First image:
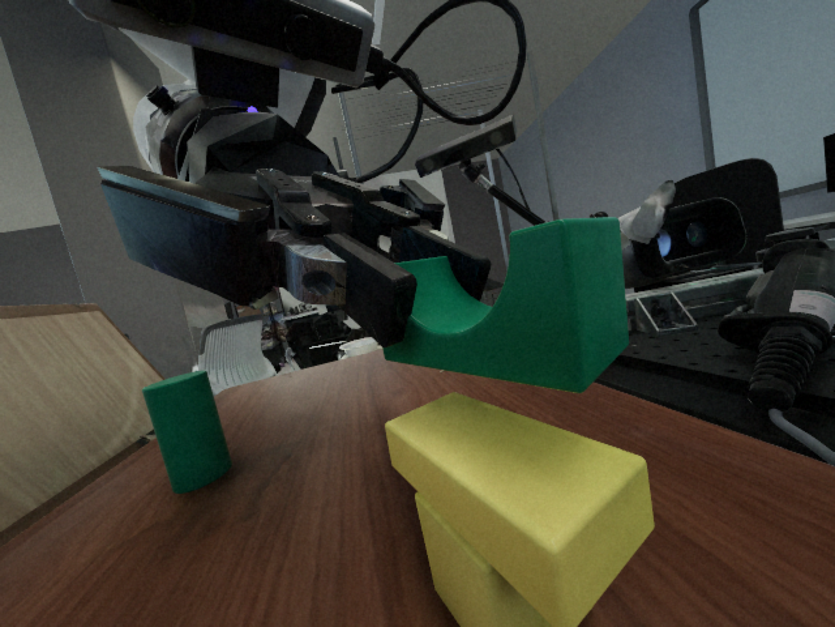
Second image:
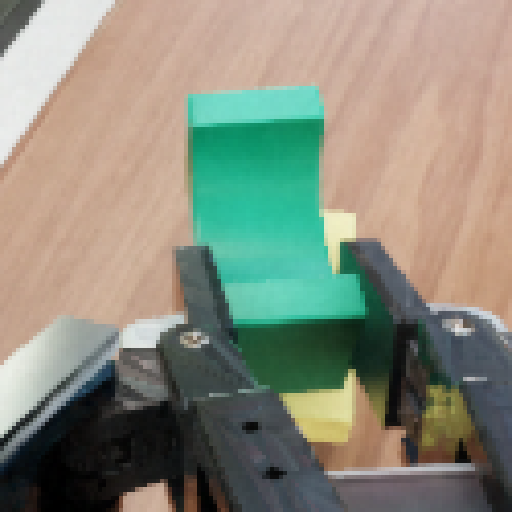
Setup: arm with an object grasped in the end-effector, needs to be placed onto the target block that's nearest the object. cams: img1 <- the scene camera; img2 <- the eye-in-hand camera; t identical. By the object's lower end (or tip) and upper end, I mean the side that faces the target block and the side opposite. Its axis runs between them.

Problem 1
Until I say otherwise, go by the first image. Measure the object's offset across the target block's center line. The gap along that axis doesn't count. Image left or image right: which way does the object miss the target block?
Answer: Image right
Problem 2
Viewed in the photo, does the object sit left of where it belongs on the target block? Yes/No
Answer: No
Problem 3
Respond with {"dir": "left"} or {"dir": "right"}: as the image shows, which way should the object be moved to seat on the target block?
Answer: {"dir": "left"}
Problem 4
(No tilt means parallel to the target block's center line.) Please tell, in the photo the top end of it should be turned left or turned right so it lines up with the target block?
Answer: left
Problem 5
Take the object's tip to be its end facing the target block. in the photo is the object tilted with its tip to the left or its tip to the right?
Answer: left
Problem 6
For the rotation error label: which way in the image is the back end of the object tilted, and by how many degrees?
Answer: Right, 2°
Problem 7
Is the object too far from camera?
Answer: Yes
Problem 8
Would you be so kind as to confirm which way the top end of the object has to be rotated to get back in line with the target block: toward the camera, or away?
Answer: Away
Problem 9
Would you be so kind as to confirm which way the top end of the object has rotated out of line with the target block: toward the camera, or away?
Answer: Toward
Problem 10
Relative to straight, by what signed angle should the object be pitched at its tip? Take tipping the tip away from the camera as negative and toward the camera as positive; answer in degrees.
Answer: +2°
